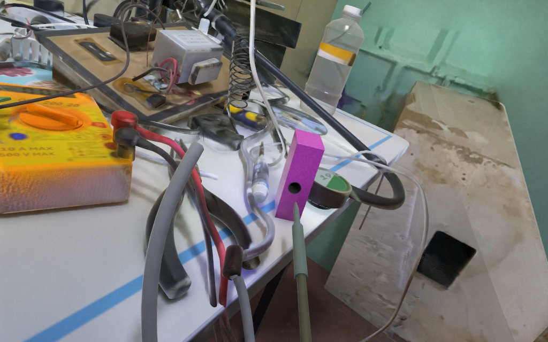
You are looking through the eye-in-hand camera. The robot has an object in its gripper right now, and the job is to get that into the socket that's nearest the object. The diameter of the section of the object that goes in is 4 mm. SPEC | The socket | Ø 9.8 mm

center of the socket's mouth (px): (294, 188)
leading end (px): (295, 202)
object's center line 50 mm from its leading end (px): (299, 252)
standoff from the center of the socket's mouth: 22.2 mm
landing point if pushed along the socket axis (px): (294, 188)

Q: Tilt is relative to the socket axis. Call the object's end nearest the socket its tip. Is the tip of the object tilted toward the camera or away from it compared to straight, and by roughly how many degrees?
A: Toward the camera, 4°

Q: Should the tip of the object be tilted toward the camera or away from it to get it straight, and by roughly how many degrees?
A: Away from the camera, 4°
